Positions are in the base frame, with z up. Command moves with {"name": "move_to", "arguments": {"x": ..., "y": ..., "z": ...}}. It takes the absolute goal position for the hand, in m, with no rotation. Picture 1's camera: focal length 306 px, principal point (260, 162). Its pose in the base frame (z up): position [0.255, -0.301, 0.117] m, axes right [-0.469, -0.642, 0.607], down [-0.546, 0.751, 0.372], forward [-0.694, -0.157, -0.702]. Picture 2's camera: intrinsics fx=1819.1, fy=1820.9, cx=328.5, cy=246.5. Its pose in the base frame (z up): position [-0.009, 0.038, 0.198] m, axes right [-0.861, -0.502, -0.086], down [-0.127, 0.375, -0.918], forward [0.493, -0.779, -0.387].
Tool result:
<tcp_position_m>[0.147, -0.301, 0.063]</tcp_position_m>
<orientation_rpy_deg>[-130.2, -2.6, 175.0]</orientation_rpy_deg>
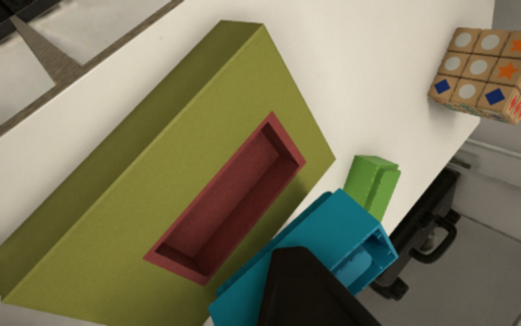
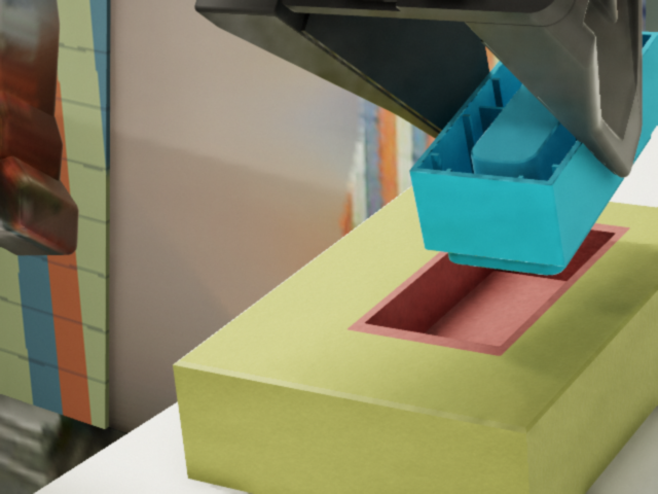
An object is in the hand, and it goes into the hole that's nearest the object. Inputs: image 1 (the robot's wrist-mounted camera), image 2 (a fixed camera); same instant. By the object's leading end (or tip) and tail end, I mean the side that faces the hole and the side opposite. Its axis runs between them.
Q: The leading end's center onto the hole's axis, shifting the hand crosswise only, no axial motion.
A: {"name": "move_to", "arguments": {"x": 0.163, "y": -0.303, "z": 0.063}}
